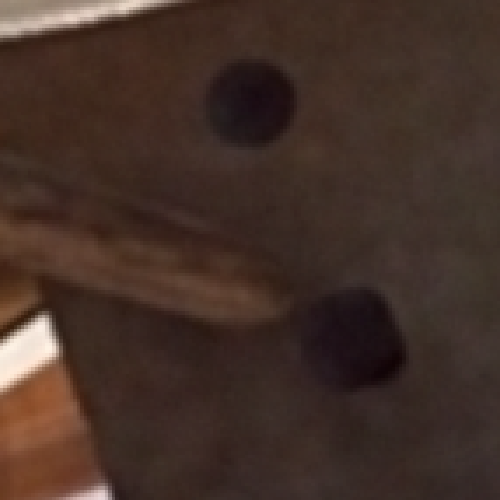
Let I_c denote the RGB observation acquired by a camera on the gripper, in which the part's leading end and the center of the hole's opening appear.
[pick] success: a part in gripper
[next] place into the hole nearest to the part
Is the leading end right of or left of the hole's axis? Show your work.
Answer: Leading end at (255, 285), hole at (349, 340)
Gap along the axis ≈ 7.7 mm
Pushed straight in, it lands at (293, 310)
Its miss has a component of 47.7 px left
Scale that way ≈ 12.96 px/mm
Offset = 47.7 / 12.96 = 3.7 mm
Final answer: Left

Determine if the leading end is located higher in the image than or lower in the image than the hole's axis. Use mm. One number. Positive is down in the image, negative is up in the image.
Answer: -3.2

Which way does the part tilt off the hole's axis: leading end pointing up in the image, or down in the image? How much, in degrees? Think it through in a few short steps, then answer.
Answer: Leading end at (255, 285)
30 mm back along its center line: (78, 231)
If it were straight, that would be at (84, 175)
The difference has a component of 51.0 px down in the image
At about 13.94 px/mm, that's 51.0 / 13.94 = 3.7 mm
Its tail end leans asin(3.7 / 30) = 7° that way, so its leading end points up in the image
Final answer: Up, 7 degrees

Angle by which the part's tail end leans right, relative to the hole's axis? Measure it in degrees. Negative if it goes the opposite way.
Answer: -2

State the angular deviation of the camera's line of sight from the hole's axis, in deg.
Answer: 23 degrees
